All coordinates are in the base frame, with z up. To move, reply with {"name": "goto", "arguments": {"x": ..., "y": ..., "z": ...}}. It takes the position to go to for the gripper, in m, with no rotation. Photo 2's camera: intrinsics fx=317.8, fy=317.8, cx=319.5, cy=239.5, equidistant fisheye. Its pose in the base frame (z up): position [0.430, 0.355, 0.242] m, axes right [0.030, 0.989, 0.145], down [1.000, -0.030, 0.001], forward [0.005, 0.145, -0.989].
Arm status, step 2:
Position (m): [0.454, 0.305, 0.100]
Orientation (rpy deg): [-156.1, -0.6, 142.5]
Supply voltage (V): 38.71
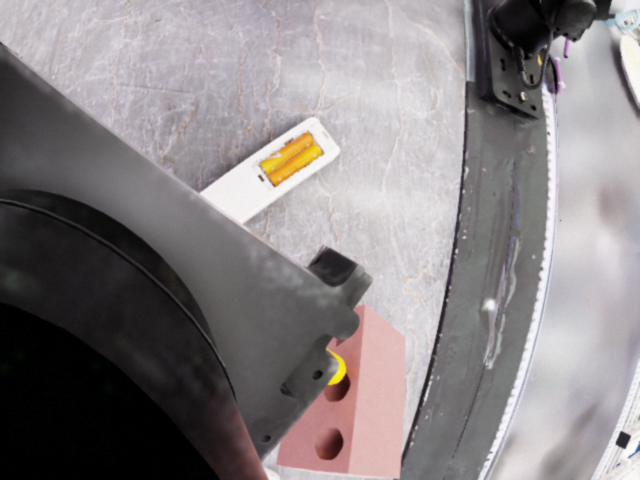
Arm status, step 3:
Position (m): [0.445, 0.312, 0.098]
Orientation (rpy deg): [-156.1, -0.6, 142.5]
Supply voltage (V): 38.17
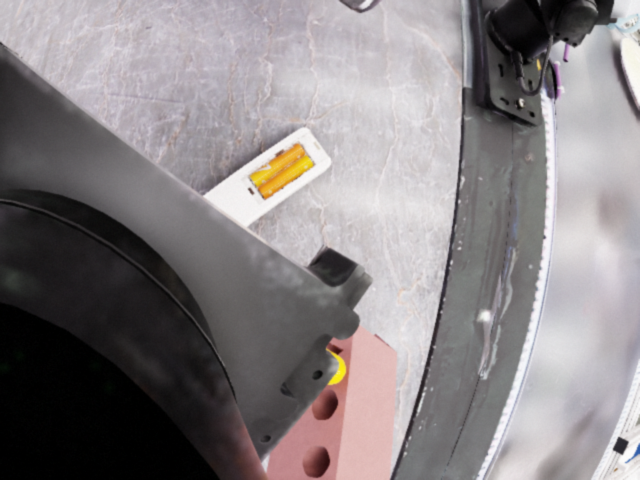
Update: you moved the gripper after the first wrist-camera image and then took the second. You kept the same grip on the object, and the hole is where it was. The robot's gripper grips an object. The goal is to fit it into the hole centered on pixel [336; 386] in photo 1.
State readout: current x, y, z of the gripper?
[0.445, 0.312, 0.098]
